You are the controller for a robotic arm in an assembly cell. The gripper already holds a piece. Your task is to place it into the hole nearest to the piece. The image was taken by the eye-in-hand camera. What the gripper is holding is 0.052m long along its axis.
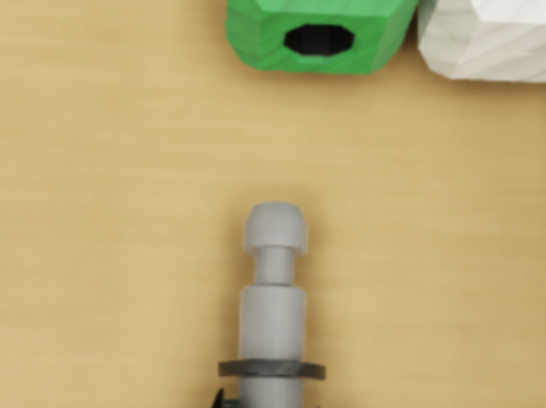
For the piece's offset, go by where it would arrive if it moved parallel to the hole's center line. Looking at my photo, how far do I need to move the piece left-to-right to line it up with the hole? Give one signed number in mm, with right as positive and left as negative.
+6 mm
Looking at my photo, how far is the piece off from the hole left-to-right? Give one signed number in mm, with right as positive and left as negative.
-6 mm
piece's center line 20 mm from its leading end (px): (272, 334)
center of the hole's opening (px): (318, 43)
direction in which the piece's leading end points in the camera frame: [0.03, -0.99, 0.15]
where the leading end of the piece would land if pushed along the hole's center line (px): (280, 56)
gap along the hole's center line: 25 mm
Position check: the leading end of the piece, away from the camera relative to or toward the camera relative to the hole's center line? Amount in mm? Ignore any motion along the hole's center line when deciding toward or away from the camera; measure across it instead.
4 mm away
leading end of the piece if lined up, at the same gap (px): (315, 199)
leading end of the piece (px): (276, 207)
